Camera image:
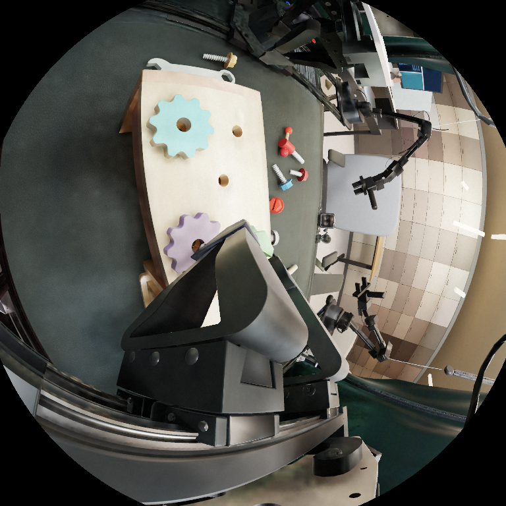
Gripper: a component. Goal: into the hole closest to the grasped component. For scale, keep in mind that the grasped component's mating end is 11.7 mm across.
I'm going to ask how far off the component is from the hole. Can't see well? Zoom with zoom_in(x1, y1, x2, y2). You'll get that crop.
zoom_in(140, 210, 240, 310)
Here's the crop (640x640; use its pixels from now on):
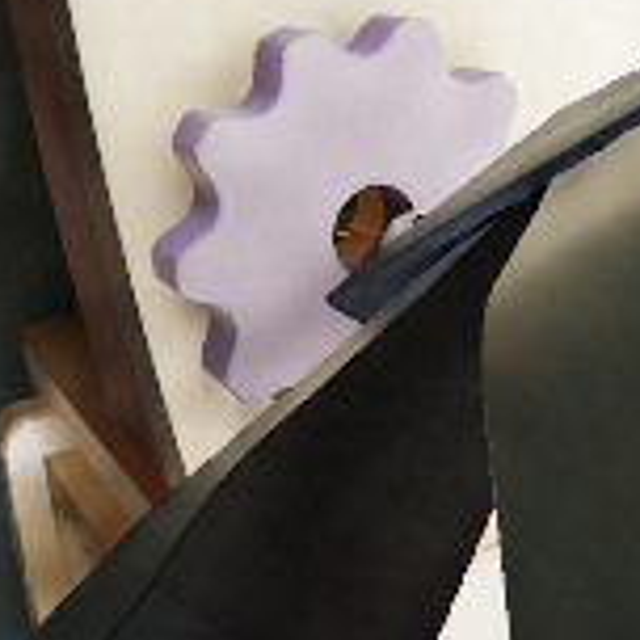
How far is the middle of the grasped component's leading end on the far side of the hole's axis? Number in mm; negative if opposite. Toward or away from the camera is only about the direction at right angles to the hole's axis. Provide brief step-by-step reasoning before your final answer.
Leading end at (411, 254), hole at (376, 232)
Gap along the axis ≈ 1.8 mm
Pushed straight in, it lands at (403, 251)
Its miss has a component of 32.3 px farther from the camera
Scale that way ≈ 6.75 px/mm
Offset = 32.3 / 6.75 = 4.8 mm
=> 4.8
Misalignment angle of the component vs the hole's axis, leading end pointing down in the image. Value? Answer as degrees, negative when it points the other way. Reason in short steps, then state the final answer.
Leading end at (411, 254)
10 mm back along its center line: (455, 255)
If it were straight, that would be at (454, 272)
The difference has a component of 15.8 px up in the image
At about 8.52 px/mm, that's 15.8 / 8.52 = 1.9 mm
Its rear end leans asin(1.9 / 10) = 11° that way, so its leading end points down in the image
=> 11
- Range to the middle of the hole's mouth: 15.0 cm
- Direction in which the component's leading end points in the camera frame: [-0.72, -0.03, 0.69]
